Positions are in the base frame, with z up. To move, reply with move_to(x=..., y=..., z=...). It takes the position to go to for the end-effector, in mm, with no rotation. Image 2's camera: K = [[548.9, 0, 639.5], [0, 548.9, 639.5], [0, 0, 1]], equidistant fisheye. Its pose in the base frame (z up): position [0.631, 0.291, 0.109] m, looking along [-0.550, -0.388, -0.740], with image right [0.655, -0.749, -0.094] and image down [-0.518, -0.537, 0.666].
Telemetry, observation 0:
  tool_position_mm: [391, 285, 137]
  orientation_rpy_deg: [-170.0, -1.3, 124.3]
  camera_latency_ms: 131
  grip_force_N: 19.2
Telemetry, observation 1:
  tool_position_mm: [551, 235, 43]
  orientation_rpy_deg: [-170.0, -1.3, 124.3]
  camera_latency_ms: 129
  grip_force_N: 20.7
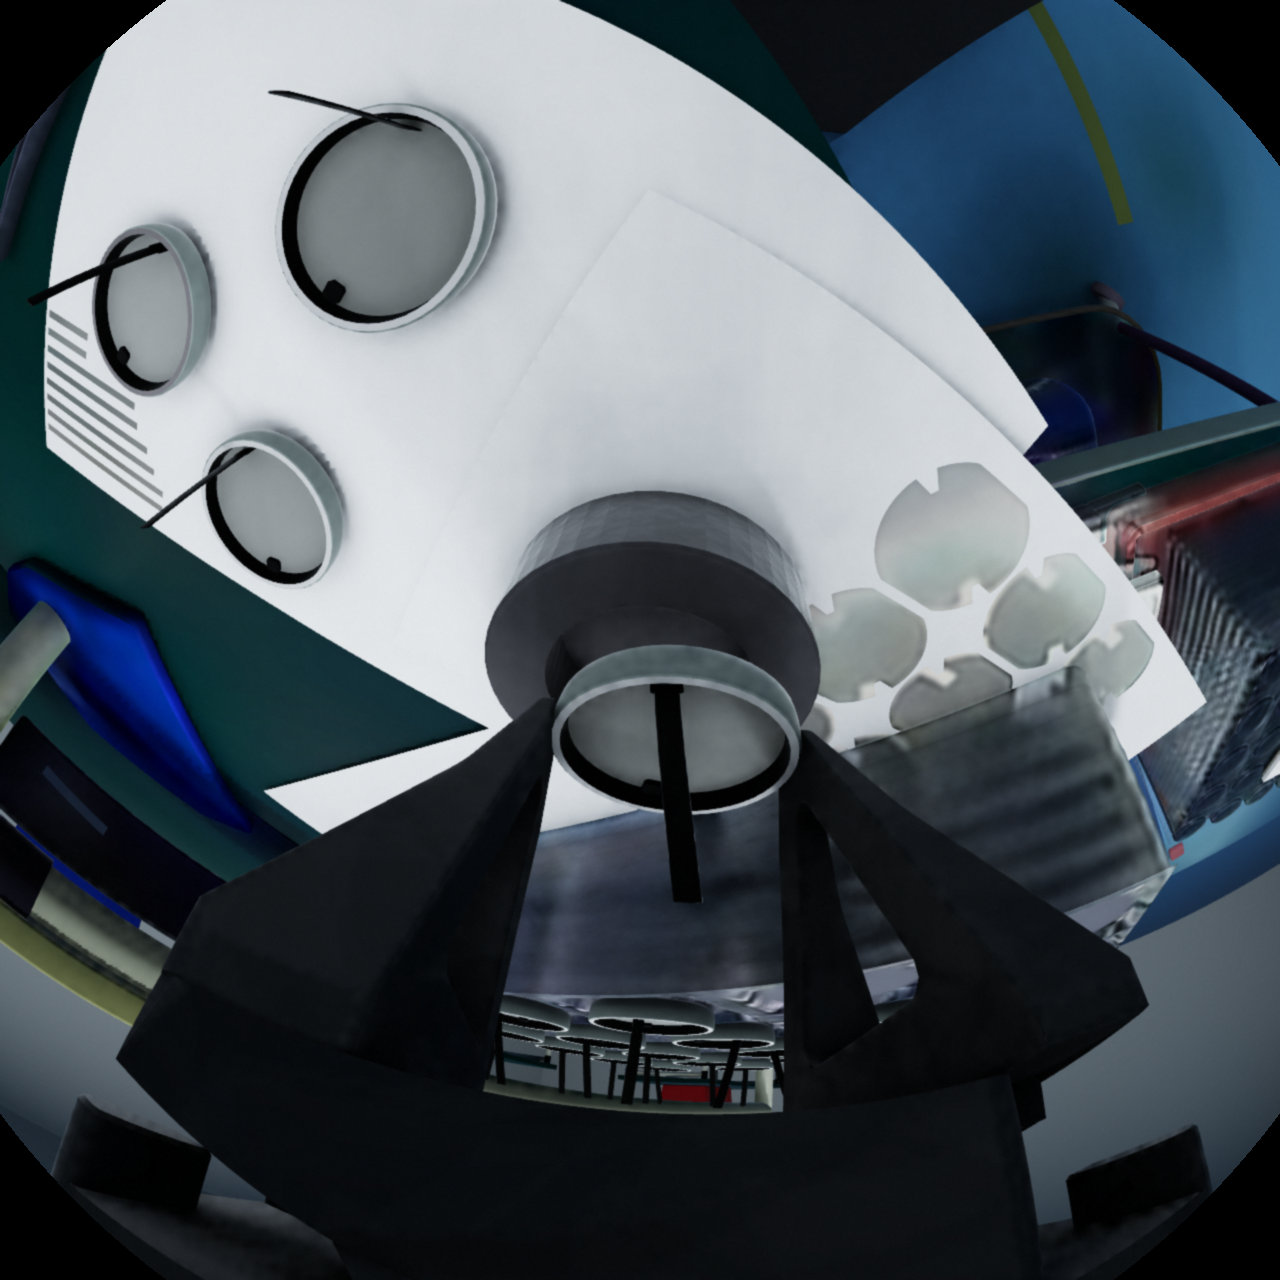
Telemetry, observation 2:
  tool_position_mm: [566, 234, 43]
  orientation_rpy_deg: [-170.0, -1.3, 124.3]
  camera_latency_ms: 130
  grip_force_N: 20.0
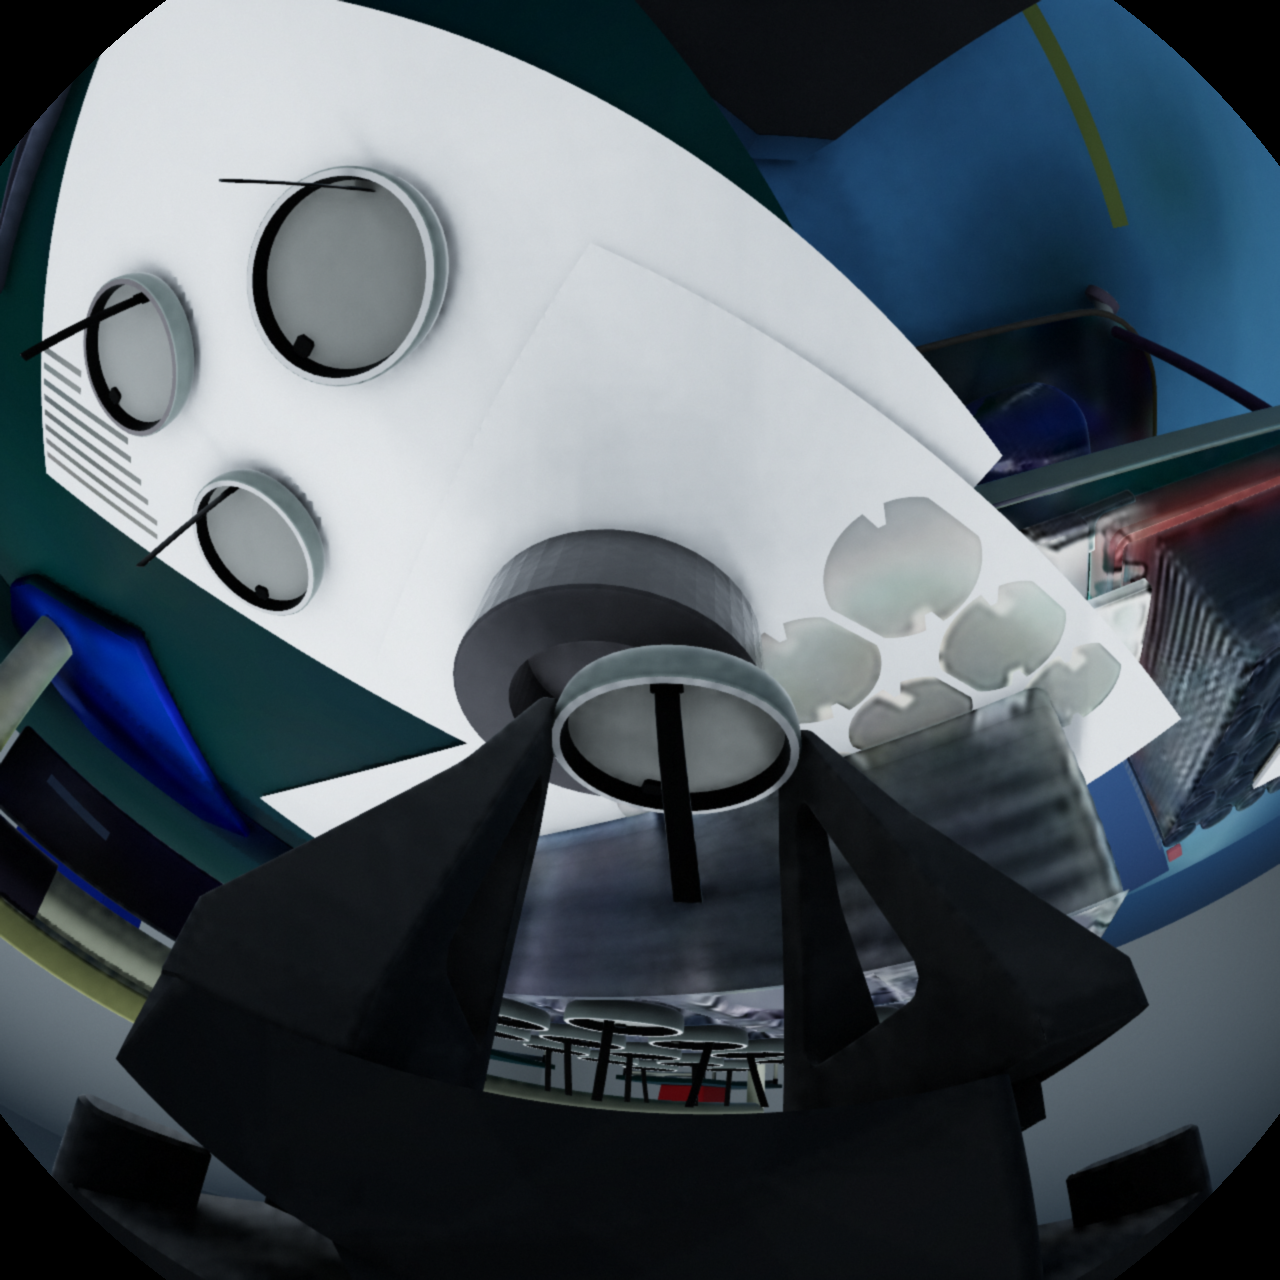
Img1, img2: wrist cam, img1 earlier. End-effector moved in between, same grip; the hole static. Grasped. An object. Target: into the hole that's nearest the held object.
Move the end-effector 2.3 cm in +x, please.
move_to(x=589, y=234, z=43)
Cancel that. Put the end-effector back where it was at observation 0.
move_to(x=391, y=285, z=137)
